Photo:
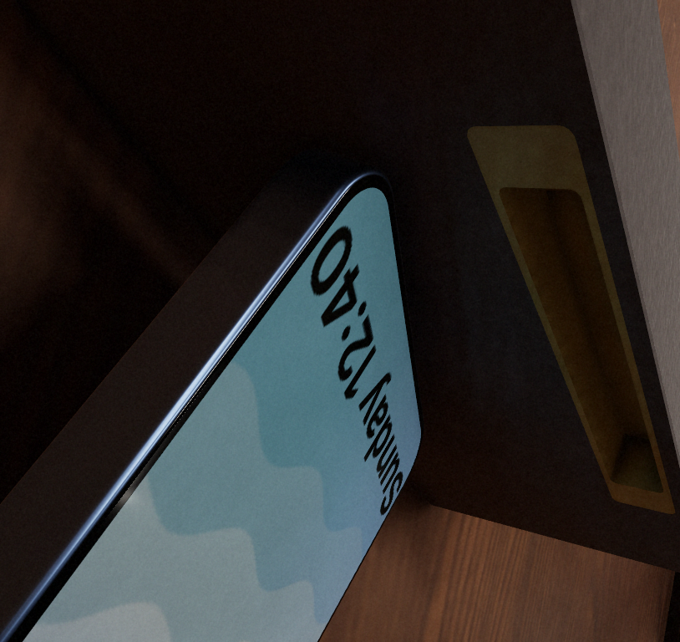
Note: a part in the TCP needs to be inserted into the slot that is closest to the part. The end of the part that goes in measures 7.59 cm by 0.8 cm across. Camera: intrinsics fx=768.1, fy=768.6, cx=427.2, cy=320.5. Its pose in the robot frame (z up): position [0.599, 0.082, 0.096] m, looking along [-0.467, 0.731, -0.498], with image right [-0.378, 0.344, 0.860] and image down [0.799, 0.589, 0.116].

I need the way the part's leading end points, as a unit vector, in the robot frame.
[-1.00, 0.06, 0.07]
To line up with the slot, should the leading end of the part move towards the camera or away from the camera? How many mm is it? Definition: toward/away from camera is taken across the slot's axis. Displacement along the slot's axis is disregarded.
3 mm away
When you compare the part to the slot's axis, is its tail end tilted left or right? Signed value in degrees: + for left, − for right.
5
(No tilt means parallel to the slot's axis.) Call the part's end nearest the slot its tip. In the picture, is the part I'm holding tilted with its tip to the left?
No
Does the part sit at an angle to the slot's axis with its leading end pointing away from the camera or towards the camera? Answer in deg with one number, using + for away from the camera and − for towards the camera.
1
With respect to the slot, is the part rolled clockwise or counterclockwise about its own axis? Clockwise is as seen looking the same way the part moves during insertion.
Clockwise
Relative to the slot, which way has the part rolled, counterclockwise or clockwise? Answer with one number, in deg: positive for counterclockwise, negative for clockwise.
-17
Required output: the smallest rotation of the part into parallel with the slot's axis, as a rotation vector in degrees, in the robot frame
[0, -4, 4]
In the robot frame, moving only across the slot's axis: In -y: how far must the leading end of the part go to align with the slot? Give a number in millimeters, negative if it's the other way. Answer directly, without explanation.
-17
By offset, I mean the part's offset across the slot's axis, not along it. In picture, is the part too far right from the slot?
No
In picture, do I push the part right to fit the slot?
Yes
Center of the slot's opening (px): (599, 375)
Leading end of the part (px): (390, 320)
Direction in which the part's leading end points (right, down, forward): [0.46, -0.75, 0.48]
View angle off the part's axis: 63°
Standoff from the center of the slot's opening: 6 mm
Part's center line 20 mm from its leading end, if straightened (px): (331, 440)
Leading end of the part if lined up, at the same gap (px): (587, 411)
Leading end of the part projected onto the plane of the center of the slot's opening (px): (407, 287)
